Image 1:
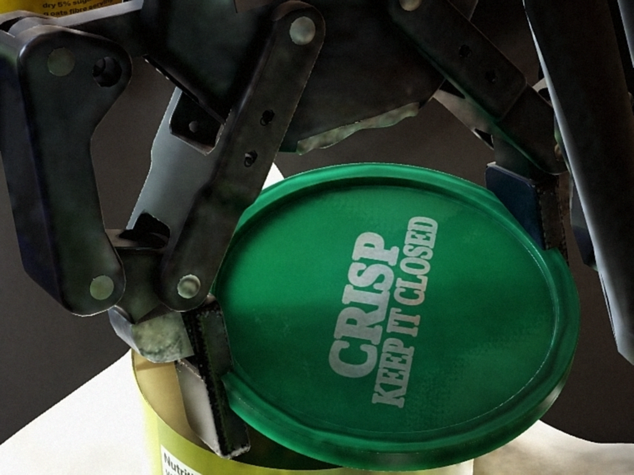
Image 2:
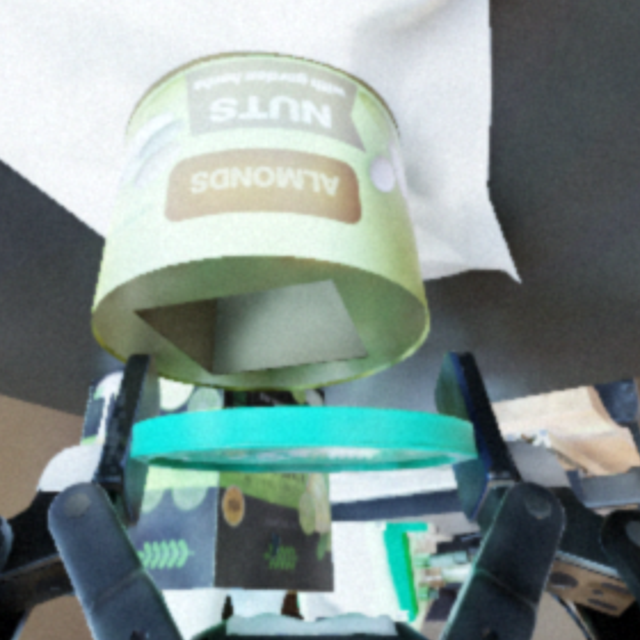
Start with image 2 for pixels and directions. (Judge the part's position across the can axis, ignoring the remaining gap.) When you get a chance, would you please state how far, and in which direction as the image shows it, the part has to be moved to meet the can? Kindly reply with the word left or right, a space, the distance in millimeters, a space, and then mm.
left 10 mm

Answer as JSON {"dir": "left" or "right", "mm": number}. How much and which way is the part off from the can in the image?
{"dir": "right", "mm": 10}

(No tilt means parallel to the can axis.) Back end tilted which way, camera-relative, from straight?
Away from the camera.

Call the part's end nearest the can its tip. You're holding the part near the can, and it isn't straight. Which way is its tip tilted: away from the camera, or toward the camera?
toward

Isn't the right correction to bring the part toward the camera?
Yes

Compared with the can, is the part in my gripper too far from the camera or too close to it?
It's too far from the camera.
